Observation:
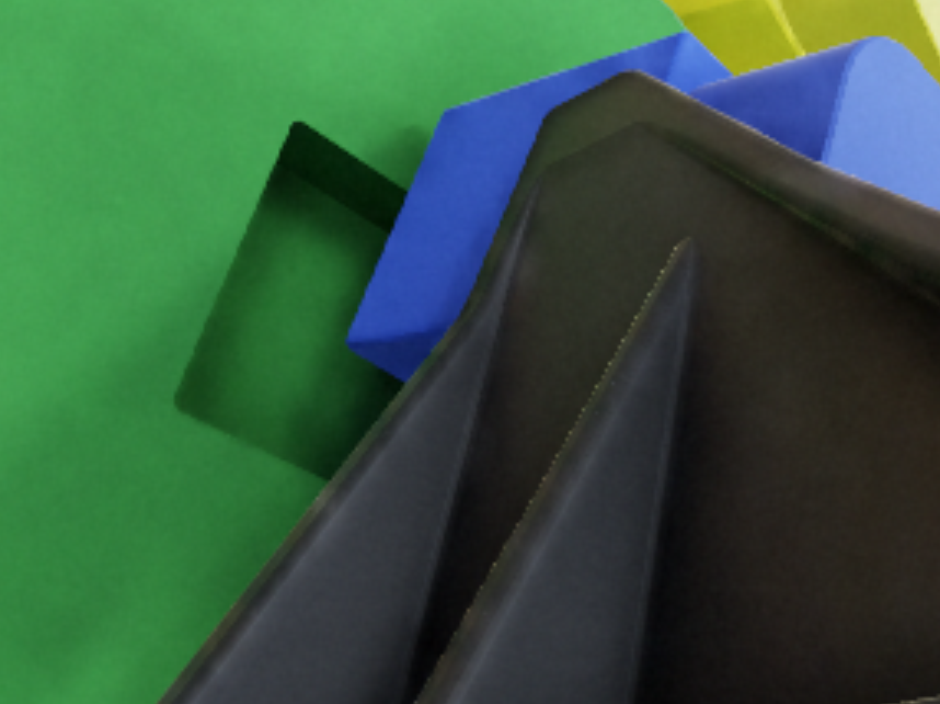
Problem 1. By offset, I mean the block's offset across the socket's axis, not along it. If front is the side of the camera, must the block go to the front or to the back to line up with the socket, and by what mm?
To the front, 16.1 mm.
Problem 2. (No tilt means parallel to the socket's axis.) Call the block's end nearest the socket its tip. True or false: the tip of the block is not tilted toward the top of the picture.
False
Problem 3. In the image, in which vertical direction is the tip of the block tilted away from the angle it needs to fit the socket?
Up
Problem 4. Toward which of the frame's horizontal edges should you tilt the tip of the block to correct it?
Toward the bottom edge
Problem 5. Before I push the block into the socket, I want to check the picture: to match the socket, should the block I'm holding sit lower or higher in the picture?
lower
